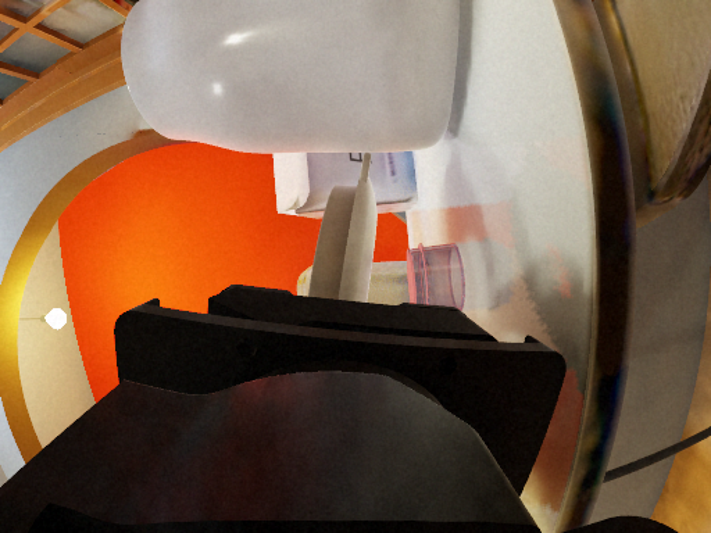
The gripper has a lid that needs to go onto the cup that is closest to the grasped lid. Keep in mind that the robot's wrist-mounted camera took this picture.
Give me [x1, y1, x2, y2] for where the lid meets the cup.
[190, 120, 480, 410]
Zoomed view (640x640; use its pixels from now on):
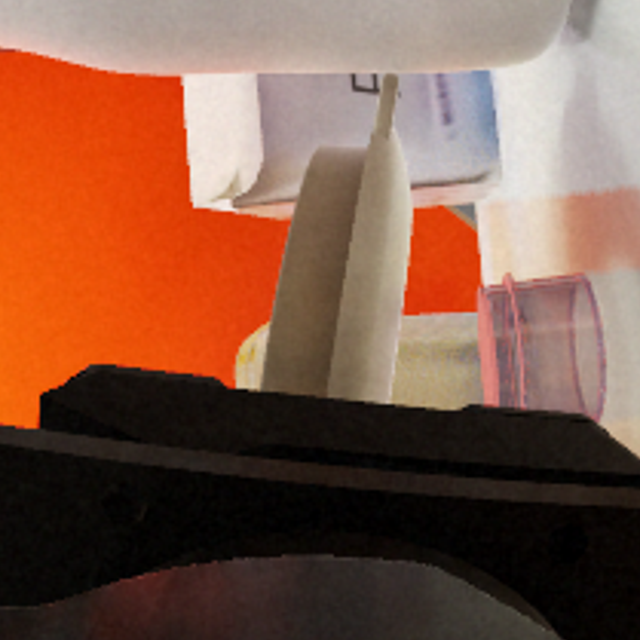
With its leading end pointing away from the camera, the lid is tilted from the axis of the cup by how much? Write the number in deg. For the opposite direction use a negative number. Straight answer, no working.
+5
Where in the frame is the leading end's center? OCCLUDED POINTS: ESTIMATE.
[384, 385]
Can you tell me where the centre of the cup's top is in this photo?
[485, 359]
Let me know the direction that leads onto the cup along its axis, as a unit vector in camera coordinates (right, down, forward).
[0.99, -0.09, -0.08]
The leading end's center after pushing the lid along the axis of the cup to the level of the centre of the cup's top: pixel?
[487, 375]
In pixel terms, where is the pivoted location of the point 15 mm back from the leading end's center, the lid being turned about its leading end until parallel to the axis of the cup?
[330, 389]
